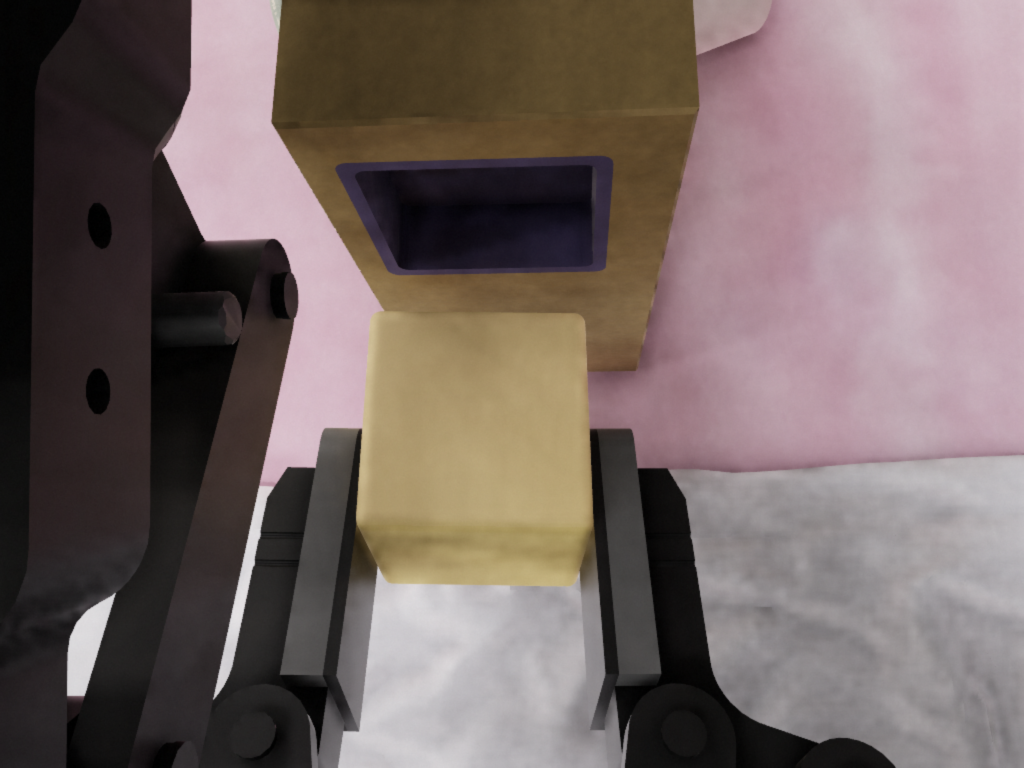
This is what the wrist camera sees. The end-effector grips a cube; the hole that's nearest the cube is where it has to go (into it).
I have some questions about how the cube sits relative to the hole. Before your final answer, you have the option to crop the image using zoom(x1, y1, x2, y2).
zoom(190, 50, 780, 640)
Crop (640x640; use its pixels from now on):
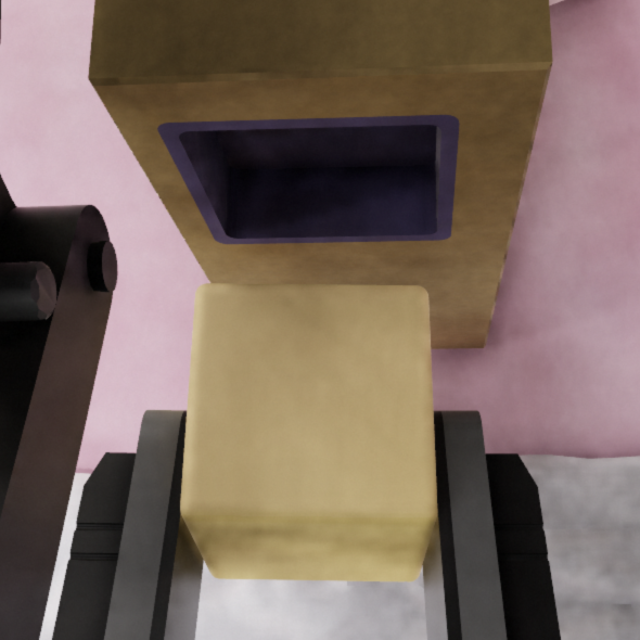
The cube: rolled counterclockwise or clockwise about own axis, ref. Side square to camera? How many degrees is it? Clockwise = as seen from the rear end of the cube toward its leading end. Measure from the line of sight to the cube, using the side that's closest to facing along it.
counterclockwise, 1.7 degrees
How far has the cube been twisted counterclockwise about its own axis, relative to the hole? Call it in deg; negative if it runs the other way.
-4.6
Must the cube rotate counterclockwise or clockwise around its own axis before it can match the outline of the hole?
counterclockwise
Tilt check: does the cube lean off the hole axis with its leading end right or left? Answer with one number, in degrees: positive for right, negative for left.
+0.2
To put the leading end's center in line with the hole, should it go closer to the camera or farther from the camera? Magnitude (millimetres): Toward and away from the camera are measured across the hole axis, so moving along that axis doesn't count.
closer, 15.5 mm
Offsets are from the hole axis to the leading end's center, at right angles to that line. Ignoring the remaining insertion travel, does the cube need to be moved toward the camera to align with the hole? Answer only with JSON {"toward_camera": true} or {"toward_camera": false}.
{"toward_camera": true}
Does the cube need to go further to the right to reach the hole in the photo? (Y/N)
Y
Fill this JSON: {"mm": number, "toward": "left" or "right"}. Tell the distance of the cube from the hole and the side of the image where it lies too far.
{"mm": 0.7, "toward": "left"}
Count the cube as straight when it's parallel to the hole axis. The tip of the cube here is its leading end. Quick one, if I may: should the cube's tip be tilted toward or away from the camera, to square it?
Toward
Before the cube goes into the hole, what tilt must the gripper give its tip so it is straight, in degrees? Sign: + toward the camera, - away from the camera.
+10.2°
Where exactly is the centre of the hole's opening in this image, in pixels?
[321, 189]
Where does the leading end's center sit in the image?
[314, 335]
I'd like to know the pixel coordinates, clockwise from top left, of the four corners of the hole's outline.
[176, 131], [442, 123], [437, 234], [228, 239]
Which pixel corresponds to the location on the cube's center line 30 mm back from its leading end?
[311, 533]
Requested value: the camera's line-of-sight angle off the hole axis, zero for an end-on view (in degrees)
64.1 degrees
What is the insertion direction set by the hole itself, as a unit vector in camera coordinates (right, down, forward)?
[0.00, -0.96, 0.27]
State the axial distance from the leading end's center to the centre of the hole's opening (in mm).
16.3 mm
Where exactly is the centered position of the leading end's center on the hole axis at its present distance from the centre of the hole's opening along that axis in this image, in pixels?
[320, 300]
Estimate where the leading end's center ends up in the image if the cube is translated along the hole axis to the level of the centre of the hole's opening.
[316, 234]
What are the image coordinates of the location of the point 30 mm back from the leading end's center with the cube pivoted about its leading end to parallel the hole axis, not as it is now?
[312, 540]
